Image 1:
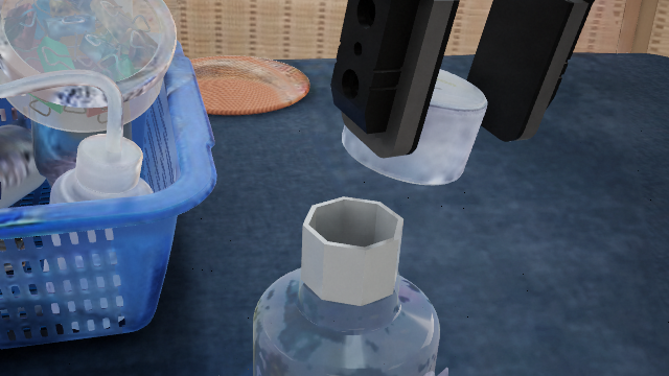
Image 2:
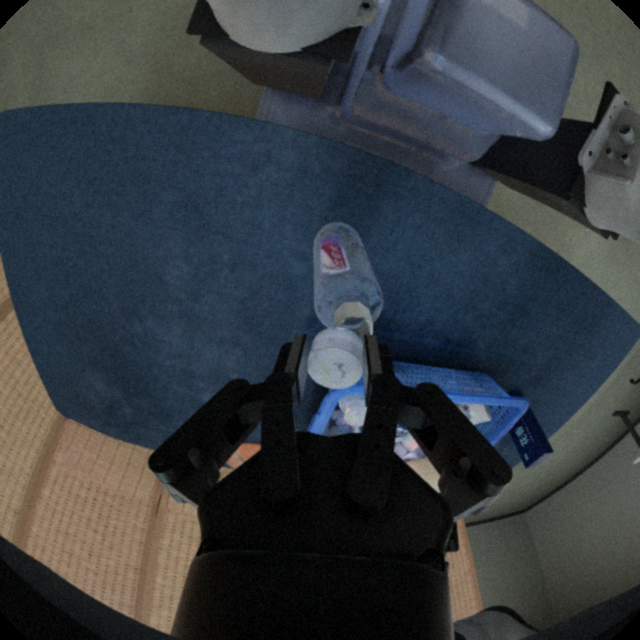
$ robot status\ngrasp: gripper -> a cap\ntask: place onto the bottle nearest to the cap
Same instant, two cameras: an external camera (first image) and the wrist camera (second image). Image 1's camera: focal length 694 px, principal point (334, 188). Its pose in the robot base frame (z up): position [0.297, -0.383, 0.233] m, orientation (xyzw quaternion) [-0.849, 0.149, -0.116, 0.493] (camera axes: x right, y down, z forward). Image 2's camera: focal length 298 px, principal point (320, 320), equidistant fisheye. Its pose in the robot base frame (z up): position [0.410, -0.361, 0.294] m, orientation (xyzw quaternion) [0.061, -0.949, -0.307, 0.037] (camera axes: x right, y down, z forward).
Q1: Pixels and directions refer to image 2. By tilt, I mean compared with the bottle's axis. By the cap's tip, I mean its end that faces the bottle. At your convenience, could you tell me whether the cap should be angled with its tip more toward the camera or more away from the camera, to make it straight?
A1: Toward
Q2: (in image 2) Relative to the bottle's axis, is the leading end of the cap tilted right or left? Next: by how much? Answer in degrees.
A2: 10° right
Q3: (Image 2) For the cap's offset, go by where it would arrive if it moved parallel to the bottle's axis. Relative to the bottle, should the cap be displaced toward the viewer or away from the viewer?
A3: Away from the viewer
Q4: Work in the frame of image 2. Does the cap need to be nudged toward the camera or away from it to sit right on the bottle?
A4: Away from it
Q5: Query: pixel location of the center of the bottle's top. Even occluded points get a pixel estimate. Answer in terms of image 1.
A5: (354, 221)
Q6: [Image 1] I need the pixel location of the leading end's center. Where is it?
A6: (401, 156)
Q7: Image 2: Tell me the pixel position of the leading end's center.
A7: (338, 347)
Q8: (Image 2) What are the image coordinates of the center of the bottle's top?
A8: (354, 331)
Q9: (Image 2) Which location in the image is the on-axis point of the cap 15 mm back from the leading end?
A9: (335, 363)
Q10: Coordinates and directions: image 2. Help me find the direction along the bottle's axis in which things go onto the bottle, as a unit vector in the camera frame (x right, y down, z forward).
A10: [-0.03, -0.59, 0.81]
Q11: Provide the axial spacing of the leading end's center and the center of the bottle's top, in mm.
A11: 17.4
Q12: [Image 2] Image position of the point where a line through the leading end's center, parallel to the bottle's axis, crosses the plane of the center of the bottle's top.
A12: (336, 331)
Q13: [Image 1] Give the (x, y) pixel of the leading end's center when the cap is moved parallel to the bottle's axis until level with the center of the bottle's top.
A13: (394, 212)
